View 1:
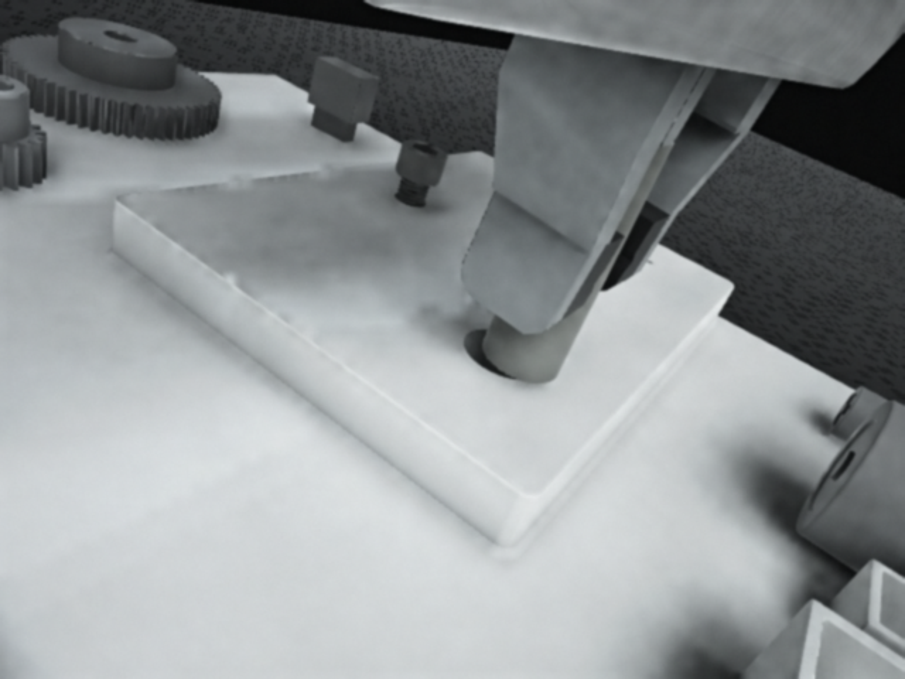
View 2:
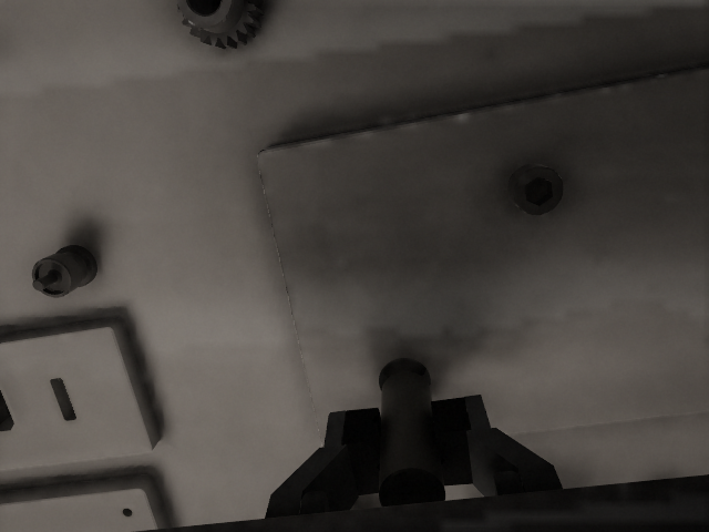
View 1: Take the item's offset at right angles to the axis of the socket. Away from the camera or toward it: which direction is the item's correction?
Away from the camera.
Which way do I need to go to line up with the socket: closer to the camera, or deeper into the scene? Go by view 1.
Deeper into the scene.
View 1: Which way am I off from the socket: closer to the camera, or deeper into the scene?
Closer to the camera.
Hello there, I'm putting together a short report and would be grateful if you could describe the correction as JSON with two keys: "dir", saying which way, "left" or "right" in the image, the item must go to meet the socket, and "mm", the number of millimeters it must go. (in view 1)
{"dir": "left", "mm": 3}
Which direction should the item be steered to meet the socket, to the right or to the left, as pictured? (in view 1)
It should be steered to the left.
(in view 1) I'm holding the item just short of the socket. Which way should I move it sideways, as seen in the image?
Left.
